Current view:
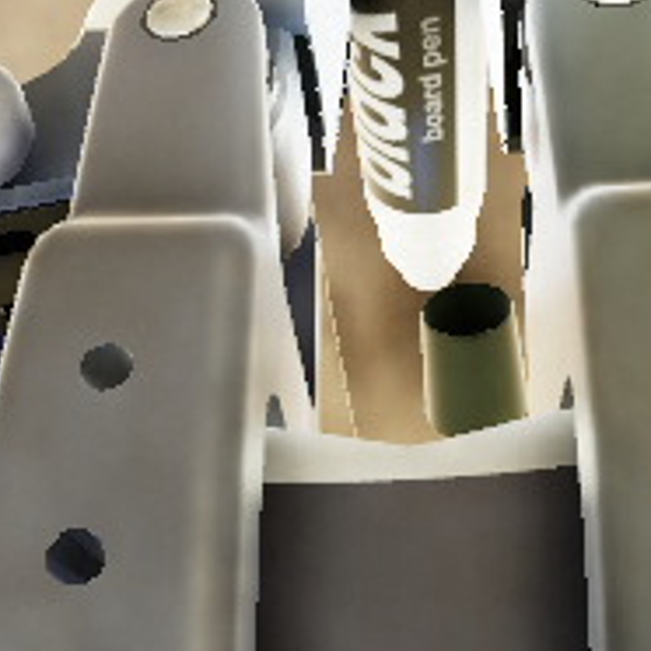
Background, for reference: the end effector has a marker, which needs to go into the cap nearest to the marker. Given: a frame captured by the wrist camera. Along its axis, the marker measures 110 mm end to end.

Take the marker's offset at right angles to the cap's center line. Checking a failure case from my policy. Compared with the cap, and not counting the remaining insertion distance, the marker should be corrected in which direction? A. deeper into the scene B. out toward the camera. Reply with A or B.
B
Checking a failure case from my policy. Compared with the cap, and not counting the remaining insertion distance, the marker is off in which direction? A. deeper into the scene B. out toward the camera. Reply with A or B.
A
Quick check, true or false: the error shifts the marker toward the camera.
False
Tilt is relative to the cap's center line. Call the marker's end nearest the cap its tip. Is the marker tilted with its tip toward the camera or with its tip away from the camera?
It's tilted 25° with its tip away from the camera.
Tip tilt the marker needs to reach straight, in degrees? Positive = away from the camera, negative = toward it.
-25°
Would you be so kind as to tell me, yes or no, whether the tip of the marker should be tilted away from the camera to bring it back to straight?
No
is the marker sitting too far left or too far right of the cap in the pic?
too far left
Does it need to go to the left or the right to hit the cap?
right
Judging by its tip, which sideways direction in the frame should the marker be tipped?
Right
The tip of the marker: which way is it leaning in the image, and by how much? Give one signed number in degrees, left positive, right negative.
3°
